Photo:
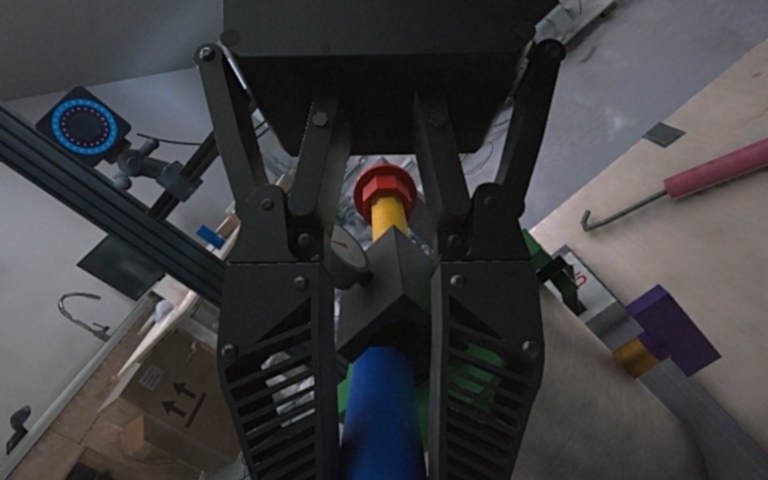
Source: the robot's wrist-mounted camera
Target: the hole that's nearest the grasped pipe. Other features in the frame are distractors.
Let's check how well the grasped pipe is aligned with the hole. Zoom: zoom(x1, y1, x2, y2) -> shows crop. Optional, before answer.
zoom(230, 230, 480, 480)
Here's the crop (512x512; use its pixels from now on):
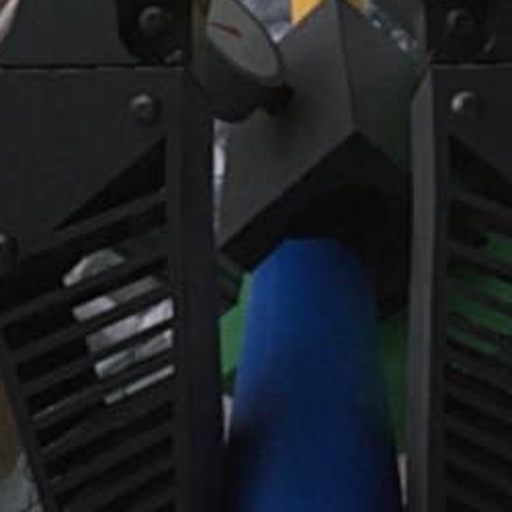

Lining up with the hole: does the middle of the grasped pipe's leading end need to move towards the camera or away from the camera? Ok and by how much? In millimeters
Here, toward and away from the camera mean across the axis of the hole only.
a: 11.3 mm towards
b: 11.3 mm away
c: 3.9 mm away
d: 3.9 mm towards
d

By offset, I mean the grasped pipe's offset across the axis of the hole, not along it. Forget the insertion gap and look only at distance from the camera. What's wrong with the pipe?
Too far from the camera.

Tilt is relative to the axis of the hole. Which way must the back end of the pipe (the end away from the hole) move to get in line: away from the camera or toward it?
Away from the camera

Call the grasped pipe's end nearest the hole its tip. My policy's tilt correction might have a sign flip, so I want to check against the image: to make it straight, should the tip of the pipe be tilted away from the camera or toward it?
The tip should be tilted toward the camera.

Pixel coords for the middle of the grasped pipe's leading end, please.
(311, 291)

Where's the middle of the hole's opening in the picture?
(353, 246)

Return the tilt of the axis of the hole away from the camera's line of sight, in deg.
40.5

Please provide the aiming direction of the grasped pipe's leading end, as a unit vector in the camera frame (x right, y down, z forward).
[0.00, -0.16, 0.99]

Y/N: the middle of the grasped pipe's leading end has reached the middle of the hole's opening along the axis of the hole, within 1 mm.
No

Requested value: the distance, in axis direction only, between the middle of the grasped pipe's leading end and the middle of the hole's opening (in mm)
7.1

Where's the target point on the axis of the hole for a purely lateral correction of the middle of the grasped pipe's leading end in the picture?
(356, 271)

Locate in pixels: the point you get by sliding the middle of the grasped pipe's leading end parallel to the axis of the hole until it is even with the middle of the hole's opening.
(310, 265)
